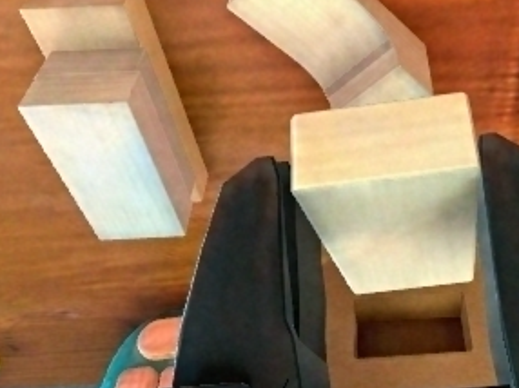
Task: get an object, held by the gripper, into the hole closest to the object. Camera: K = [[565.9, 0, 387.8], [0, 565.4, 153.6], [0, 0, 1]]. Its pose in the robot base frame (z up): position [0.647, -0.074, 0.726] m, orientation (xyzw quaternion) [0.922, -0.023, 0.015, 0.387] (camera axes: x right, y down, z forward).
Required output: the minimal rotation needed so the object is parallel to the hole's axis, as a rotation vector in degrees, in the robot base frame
[-15, 0, -5]

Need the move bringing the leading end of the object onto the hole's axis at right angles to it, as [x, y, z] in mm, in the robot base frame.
[0.0, 0.0, -0.1]

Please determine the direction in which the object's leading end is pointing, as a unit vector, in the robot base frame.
[0.09, -0.96, -0.26]

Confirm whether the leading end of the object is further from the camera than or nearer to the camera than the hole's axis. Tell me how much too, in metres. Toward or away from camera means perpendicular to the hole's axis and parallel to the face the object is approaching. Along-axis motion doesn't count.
Nearer, 0.0001 m

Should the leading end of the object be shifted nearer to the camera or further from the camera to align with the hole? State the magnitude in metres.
Further, 0.0001 m

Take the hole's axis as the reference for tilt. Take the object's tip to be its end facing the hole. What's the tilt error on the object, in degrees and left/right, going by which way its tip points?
4.3° right

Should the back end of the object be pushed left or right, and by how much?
Right, 4.3°

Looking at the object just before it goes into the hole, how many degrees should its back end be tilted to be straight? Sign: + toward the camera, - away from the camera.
-15.6°

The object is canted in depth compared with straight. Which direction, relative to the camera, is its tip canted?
Away from the camera

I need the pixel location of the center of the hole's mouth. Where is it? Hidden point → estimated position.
(410, 324)

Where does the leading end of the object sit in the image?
(410, 260)

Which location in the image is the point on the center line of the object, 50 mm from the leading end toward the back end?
(388, 170)

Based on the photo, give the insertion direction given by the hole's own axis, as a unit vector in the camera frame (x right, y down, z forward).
[0.03, 0.70, 0.71]

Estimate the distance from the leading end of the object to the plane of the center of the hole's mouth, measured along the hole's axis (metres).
0.0336 m

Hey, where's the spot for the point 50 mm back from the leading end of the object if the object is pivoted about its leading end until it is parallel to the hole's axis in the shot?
(409, 111)

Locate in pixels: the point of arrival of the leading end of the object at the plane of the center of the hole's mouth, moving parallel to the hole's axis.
(410, 324)
